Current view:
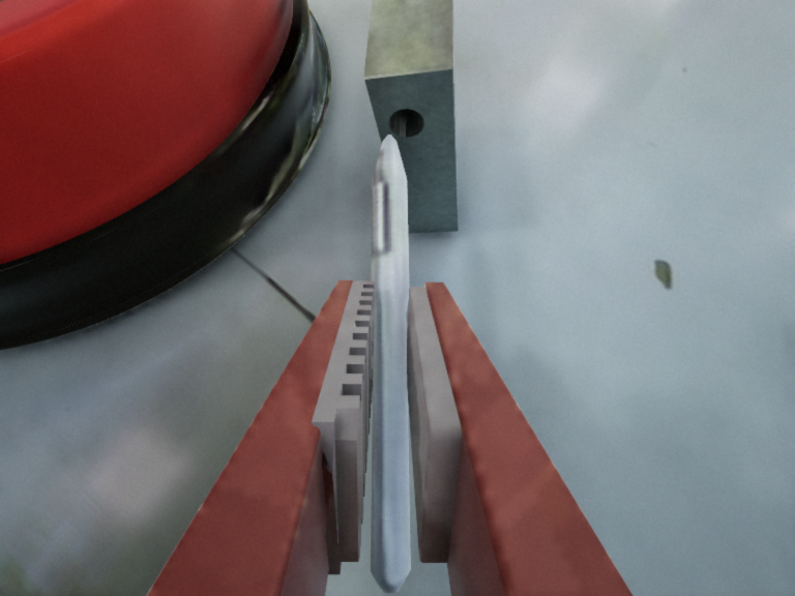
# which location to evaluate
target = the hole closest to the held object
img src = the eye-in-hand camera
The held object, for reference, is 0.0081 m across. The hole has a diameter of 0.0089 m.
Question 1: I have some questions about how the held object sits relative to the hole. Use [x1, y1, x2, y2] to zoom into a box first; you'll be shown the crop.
[310, 100, 470, 260]
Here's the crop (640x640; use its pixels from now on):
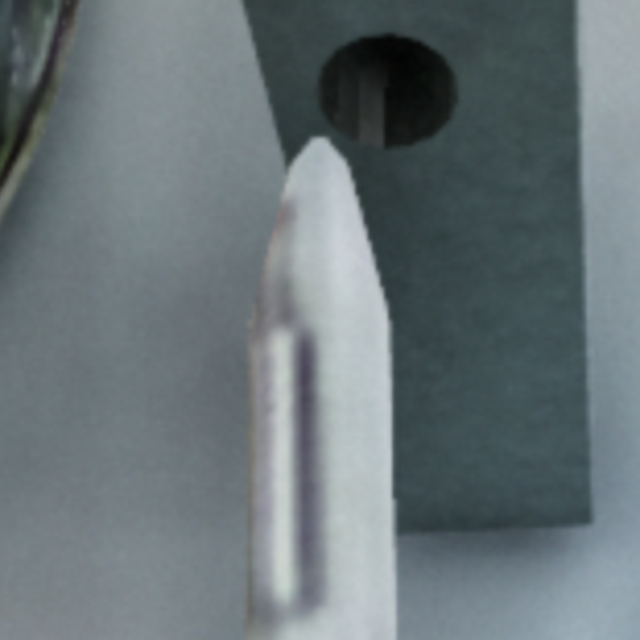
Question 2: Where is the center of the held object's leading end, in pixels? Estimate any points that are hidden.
(319, 142)
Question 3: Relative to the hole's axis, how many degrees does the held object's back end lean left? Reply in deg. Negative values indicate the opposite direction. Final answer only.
-3
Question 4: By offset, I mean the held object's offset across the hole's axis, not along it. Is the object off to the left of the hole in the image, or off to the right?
It's off to the left.
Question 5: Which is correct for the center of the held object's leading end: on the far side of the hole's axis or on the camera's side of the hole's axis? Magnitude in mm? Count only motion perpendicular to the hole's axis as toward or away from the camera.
Far side, 0.3 mm
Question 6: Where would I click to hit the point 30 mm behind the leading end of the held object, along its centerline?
(320, 566)
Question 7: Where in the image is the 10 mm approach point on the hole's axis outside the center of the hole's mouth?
(381, 218)
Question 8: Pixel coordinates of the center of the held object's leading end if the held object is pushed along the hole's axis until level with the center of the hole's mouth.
(322, 92)
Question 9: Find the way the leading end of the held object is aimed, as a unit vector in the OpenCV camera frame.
[-0.01, -0.93, 0.37]
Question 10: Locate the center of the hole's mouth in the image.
(387, 93)
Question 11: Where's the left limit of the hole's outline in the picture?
(315, 88)
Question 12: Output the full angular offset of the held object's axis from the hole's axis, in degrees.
3°
